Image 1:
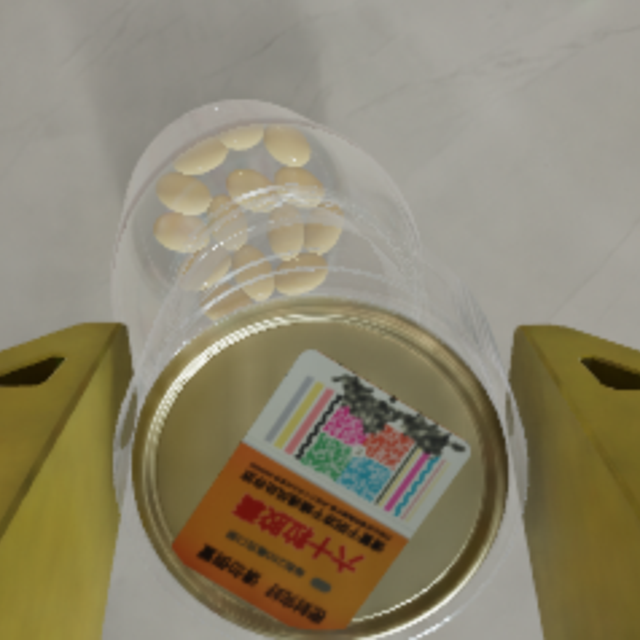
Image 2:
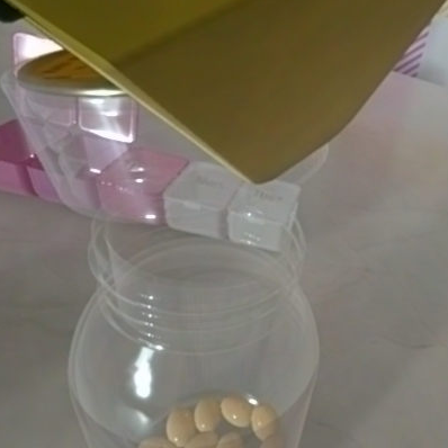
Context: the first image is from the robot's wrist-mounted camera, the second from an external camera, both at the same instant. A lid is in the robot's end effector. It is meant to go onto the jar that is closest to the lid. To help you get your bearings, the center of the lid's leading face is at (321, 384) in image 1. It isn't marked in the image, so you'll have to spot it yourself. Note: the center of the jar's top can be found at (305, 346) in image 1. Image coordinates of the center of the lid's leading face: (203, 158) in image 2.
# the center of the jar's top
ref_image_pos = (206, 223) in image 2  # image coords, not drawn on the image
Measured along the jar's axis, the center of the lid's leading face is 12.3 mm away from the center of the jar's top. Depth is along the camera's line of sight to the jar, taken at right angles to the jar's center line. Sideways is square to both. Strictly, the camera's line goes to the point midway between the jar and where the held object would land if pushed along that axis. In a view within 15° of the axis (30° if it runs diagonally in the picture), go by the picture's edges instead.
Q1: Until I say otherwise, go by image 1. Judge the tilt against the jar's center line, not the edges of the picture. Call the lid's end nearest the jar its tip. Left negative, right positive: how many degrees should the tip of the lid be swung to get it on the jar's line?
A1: -15°
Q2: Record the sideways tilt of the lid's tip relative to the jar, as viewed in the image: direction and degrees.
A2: Right, 15°
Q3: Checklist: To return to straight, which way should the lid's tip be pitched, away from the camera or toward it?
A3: The tip should be pitched 5° away from the camera.
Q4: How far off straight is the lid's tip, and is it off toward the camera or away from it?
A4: 5°, toward the camera
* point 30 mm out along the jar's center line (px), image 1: (360, 458)
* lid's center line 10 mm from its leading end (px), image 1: (319, 443)
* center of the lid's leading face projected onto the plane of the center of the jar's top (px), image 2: (204, 222)
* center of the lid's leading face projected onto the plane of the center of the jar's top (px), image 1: (302, 347)
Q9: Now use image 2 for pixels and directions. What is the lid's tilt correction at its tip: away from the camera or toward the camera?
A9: The tip needs 6° away from the camera.
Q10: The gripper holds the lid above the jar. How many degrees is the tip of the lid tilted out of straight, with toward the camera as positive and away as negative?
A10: +6°
